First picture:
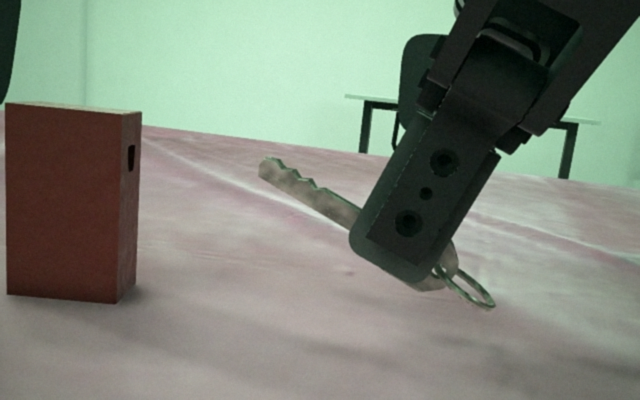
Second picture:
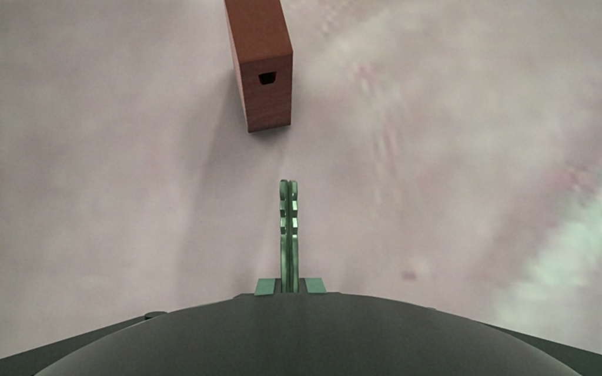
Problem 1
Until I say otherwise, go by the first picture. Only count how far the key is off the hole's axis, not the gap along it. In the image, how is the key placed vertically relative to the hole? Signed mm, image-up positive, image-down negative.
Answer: +1.8 mm
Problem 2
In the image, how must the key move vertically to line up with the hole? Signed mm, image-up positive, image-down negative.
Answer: -1.8 mm
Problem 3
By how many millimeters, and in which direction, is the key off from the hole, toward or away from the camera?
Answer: 1.5 mm toward the camera
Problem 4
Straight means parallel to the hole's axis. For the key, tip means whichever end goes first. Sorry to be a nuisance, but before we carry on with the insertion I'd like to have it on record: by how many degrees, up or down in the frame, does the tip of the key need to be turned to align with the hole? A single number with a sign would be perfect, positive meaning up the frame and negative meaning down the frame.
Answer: -25°
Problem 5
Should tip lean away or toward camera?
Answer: toward
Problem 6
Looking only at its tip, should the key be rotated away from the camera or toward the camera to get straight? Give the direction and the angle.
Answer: Toward the camera, 8°
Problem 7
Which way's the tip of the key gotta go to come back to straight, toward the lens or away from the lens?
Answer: Toward
